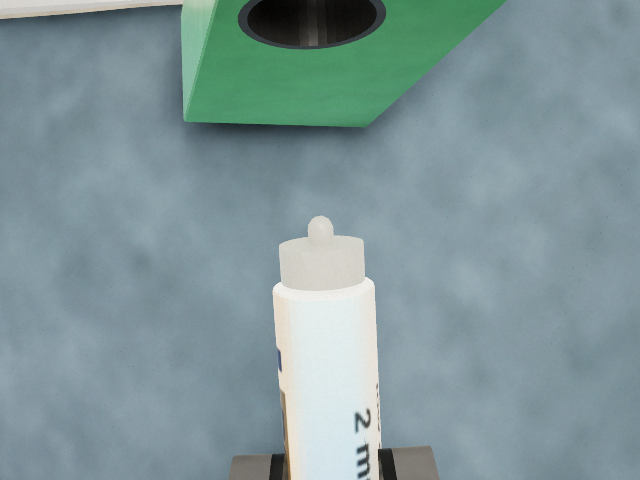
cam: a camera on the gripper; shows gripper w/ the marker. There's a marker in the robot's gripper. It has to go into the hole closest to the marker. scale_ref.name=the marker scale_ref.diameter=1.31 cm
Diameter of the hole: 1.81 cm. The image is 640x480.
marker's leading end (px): [319, 215]
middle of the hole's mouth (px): [312, 19]
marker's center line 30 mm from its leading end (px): [332, 435]
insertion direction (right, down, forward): [-0.05, -0.99, 0.13]
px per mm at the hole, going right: 7.2
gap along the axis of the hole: 29 mm
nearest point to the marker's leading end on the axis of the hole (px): [323, 222]
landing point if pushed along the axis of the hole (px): [308, 1]

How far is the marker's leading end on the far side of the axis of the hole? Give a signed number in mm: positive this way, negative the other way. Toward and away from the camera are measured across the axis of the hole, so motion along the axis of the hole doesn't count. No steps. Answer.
-5

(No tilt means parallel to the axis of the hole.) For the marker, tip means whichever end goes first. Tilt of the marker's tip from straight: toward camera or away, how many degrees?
Toward, 19°

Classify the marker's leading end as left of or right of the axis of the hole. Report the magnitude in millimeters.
0 mm
